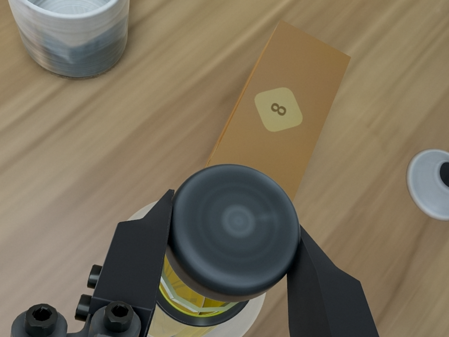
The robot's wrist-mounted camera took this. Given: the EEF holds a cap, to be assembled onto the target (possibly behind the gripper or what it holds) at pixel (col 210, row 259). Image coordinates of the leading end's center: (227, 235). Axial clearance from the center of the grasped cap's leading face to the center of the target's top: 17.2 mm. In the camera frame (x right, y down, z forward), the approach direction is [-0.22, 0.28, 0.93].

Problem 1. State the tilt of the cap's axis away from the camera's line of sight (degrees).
23°

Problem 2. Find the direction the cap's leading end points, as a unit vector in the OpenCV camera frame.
[-0.23, 0.44, 0.87]

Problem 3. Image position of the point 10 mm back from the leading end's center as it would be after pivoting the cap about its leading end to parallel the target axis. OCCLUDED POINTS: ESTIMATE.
(235, 230)

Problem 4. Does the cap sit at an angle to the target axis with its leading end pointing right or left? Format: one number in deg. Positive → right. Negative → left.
-1

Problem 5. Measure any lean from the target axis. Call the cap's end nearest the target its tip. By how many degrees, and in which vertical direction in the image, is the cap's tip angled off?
10° down

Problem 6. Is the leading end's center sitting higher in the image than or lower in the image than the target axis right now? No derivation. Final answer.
Higher

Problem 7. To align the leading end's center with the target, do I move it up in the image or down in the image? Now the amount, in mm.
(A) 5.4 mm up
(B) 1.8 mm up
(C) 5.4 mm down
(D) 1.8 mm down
C
